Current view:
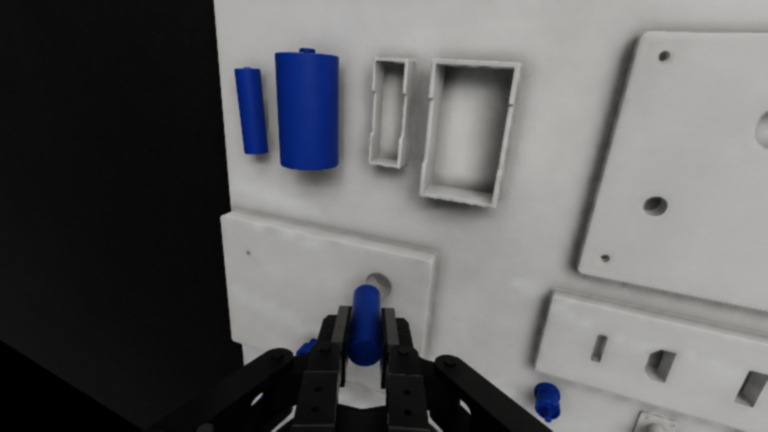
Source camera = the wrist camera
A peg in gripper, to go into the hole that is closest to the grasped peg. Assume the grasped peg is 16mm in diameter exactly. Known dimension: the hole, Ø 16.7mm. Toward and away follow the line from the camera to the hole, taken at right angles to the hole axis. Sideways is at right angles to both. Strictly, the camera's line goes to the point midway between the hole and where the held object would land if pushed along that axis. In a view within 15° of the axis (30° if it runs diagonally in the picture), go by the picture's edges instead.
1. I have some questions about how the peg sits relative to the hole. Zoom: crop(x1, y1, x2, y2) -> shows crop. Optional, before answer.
crop(290, 230, 440, 380)
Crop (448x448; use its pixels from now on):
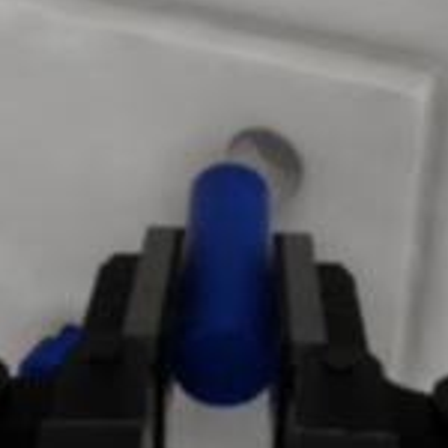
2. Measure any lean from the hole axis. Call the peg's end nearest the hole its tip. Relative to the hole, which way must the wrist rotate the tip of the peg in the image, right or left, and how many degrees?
Right, 20 degrees
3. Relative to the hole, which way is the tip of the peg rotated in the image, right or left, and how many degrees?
Left, 20 degrees
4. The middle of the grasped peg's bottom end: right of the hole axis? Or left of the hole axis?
left
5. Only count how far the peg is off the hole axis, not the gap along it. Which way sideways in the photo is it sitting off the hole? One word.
left
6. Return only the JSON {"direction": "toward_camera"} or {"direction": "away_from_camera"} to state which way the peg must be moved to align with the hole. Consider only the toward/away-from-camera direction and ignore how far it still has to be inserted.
{"direction": "toward_camera"}
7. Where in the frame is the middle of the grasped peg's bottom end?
(229, 196)
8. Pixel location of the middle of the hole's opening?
(263, 166)
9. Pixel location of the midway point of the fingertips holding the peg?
(226, 298)
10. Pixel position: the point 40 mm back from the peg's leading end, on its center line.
(225, 331)
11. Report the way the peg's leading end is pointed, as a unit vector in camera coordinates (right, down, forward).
[-0.03, -0.36, 0.93]
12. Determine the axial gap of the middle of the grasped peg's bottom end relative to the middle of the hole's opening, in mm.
8 mm
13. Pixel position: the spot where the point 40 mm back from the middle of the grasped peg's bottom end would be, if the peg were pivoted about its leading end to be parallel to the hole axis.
(134, 313)
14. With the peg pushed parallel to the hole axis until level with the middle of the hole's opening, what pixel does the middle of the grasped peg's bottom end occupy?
(244, 177)
